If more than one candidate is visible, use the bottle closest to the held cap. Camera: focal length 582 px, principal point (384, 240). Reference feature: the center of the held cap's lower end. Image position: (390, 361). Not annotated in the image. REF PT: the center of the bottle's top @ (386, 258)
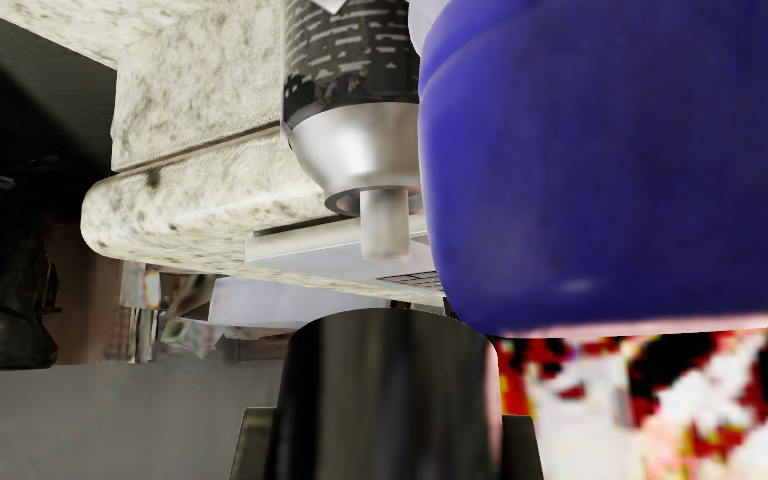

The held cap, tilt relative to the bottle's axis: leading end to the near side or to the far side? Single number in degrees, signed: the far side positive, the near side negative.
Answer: +26

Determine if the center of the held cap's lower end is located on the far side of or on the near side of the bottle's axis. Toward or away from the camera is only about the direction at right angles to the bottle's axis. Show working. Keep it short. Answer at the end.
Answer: Leading end at (390, 361), bottle at (386, 258)
Gap along the axis ≈ 24.9 mm
Pushed straight on, it lands at (387, 261)
Its miss has a component of 3.7 px to the far side
Scale that way ≈ 0.69 px/mm
Offset = 3.7 / 0.69 = 5.4 mm
Answer: far side

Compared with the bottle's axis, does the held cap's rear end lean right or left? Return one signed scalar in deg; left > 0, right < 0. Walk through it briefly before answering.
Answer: Leading end at (390, 361)
20 mm back along its center line: (388, 442)
If it were straight, that would be at (393, 446)
The difference has a component of 5.5 px left
At about 4.31 px/mm, that's 5.5 / 4.31 = 1.3 mm
Its rear end leans asin(1.3 / 20) = 4° that way, so its leading end points right
Answer: +4

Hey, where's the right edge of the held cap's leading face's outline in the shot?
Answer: (496, 363)

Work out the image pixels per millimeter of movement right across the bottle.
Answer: 4.1

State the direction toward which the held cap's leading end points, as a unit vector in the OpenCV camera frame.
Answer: [0.04, -0.79, 0.62]
